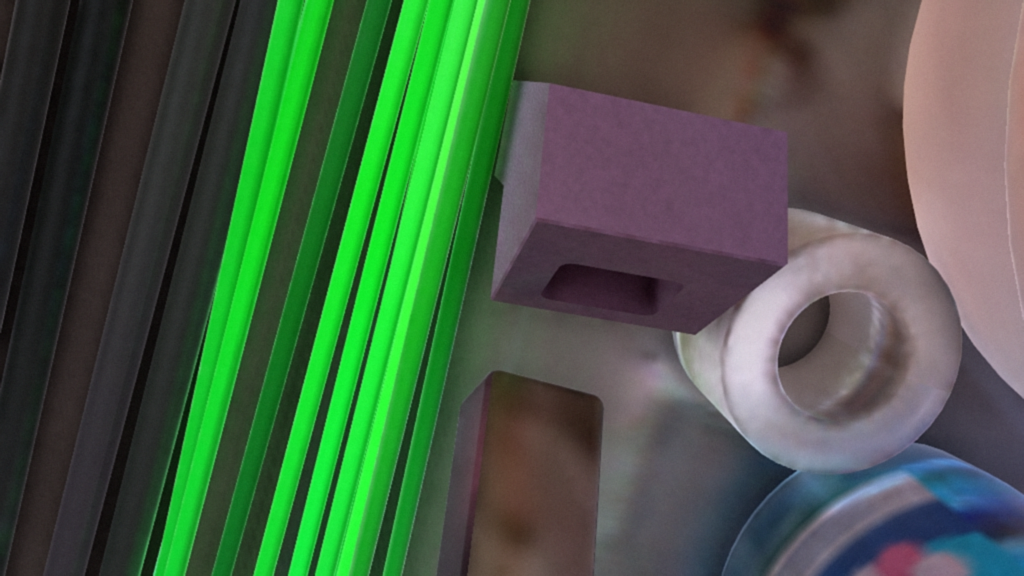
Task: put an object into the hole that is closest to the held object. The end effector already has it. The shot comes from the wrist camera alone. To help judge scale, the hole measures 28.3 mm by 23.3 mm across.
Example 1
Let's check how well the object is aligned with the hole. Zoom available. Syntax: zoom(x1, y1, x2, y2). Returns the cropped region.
zoom(320, 146, 750, 576)
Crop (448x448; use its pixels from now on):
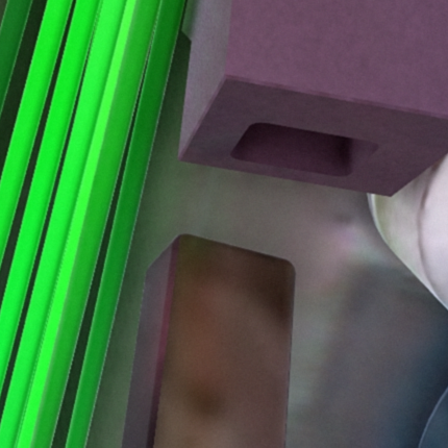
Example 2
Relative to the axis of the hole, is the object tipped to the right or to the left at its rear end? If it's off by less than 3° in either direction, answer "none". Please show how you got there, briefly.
Leading end at (220, 260)
30 mm back along its center line: (206, 401)
If it were straight, that would be at (206, 406)
The difference has a component of 0.5 px to the right
At about 5.08 px/mm, that's 0.5 / 5.08 = 0.1 mm
Its rear end leans asin(0.1 / 30) = 0° that way
Final answer: none
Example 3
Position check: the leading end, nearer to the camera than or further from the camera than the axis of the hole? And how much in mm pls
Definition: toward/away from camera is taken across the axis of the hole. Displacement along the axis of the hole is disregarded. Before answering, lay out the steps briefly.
Leading end at (220, 260), hole at (302, 151)
Gap along the axis ≈ 25.8 mm
Pushed straight in, it lands at (231, 146)
Its miss has a component of 1.7 px further from the camera
Scale that way ≈ 1.68 px/mm
Offset = 1.7 / 1.68 = 1.0 mm
Final answer: 1.0 mm further
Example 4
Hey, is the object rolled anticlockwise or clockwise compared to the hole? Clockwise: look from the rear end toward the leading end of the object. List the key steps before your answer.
Across its leading end, its midline runs from (162, 245) to (276, 274)
Matched to the hole, that would run from (159, 249) to (280, 271)
So it's rolled about 8° clockwise
Final answer: Clockwise
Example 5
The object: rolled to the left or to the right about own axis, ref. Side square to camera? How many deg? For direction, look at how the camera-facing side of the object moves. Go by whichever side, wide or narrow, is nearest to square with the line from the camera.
20° right
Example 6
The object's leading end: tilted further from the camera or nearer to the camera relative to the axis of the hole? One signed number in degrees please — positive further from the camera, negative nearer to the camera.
9
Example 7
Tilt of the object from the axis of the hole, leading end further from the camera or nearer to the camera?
Further
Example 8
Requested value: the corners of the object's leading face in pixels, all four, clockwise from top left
(179, 226), (298, 257), (256, 290), (146, 263)
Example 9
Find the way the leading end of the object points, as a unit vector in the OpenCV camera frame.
[0.10, -0.86, 0.50]
